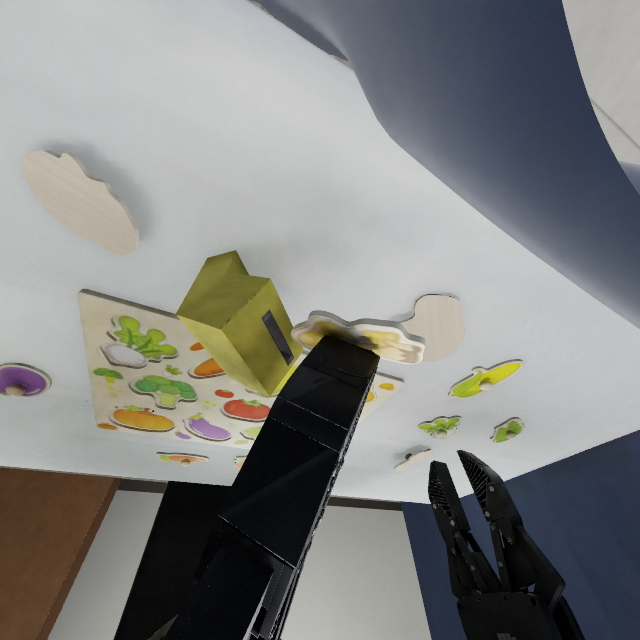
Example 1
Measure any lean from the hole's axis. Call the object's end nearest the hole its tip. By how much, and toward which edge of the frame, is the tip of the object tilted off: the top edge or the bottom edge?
12° toward the bottom edge

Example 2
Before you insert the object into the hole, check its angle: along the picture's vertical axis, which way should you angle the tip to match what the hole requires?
Up

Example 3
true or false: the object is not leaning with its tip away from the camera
false

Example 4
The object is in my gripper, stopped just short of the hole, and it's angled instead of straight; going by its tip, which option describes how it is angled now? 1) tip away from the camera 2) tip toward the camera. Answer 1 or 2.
1

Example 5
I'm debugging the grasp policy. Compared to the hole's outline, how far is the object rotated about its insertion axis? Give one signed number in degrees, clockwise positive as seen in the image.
-16°

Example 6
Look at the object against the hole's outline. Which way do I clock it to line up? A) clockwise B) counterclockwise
A

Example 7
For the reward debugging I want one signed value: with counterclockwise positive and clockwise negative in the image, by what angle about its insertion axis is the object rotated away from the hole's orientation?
16°

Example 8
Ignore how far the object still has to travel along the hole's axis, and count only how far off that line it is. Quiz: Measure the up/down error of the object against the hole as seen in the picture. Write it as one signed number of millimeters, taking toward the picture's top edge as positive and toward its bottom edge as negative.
+2.3 mm

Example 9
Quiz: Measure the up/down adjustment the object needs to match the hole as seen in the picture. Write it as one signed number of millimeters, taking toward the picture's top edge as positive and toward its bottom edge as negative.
-2.3 mm

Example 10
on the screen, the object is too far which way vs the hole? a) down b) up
b
